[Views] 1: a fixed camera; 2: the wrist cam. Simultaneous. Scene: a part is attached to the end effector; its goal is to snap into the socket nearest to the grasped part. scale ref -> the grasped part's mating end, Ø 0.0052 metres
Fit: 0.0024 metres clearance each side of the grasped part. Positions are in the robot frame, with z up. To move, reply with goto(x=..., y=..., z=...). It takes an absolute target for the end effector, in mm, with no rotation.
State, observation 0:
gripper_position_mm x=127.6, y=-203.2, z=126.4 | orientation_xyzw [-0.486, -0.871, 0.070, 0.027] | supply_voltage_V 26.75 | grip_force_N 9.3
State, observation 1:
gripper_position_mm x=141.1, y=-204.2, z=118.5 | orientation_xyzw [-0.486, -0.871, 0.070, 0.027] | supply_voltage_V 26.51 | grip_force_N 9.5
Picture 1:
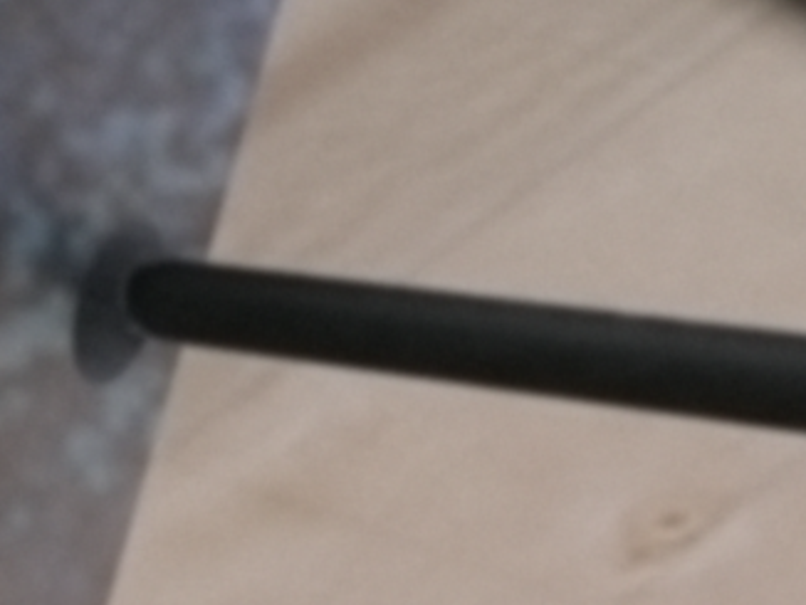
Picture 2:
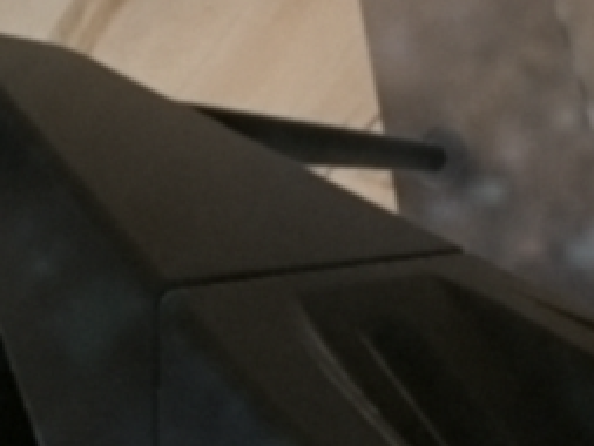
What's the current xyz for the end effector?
x=141.1, y=-204.2, z=118.5
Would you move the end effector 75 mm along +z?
goto(x=141.1, y=-204.2, z=193.5)
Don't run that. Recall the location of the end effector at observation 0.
x=127.6, y=-203.2, z=126.4
